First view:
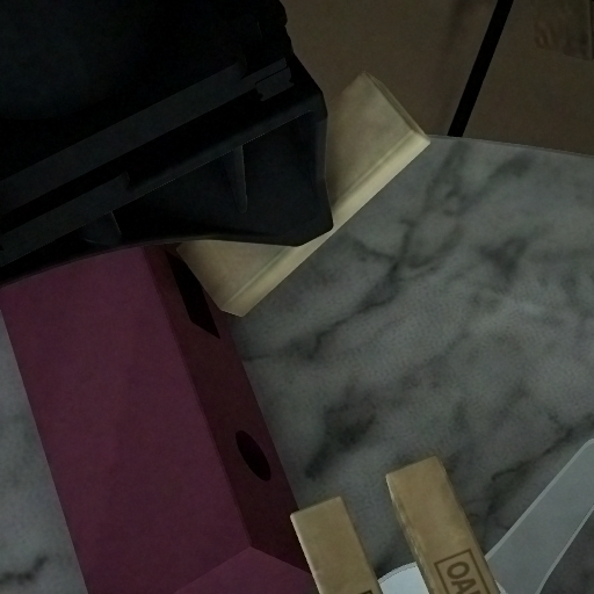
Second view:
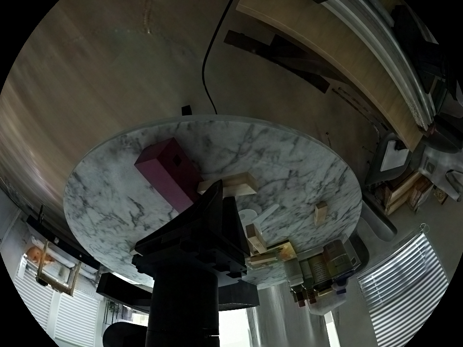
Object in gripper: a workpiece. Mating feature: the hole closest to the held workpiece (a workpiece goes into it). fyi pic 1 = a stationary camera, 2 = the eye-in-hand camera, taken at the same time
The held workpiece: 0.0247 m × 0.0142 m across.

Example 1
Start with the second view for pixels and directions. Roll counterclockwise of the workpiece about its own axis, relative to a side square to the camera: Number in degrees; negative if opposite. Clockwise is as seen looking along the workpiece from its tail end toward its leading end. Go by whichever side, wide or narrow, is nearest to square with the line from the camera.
-33
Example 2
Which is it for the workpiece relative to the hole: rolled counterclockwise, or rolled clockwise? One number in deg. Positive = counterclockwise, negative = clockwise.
13
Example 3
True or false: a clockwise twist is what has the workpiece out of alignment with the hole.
False
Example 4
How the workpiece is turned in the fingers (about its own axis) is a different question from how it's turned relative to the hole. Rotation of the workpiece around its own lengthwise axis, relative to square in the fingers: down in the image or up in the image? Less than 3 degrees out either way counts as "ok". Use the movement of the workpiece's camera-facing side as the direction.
Down
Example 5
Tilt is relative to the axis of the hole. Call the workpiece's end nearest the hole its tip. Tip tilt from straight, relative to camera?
9° away from the camera.
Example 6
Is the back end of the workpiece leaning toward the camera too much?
Yes
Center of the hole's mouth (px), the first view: (192, 294)
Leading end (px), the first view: (208, 283)
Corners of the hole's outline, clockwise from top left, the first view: (163, 249), (193, 268), (221, 340), (191, 321)
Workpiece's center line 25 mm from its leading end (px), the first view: (269, 225)
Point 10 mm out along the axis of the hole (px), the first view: (219, 276)
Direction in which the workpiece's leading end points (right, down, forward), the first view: [-0.72, 0.66, 0.22]
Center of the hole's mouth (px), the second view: (200, 191)
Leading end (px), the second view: (204, 191)
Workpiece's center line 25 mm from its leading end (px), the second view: (217, 188)
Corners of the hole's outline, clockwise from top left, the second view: (197, 180), (207, 192), (203, 201), (193, 189)
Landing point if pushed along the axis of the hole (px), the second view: (200, 191)
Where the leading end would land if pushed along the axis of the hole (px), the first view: (192, 294)
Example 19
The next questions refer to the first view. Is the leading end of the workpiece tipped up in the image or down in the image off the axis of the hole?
Down
